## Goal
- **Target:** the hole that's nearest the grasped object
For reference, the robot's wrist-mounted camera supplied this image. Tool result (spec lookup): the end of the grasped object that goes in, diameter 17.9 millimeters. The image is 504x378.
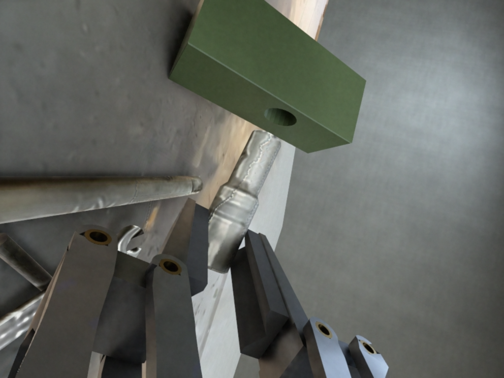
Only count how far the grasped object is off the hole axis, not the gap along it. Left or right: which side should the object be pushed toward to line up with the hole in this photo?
right
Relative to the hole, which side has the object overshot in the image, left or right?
Left
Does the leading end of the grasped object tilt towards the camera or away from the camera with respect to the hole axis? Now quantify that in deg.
towards, 0.9°
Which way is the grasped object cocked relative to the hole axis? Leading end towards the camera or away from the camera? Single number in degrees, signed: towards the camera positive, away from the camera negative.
0.9
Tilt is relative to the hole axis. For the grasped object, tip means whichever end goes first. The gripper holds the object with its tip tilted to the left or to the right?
The tip is tilted to the right.
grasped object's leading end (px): (267, 138)
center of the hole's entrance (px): (280, 117)
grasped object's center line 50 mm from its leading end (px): (228, 219)
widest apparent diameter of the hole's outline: 34 px
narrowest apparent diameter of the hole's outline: 16 px
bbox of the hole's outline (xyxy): [264, 108, 296, 125]
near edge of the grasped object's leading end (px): (268, 131)
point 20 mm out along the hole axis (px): (270, 149)
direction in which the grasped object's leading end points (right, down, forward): [0.42, -0.89, 0.18]
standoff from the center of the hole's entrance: 14 mm
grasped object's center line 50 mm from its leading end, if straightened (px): (241, 224)
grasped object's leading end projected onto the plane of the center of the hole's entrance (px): (273, 115)
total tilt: 8.5°
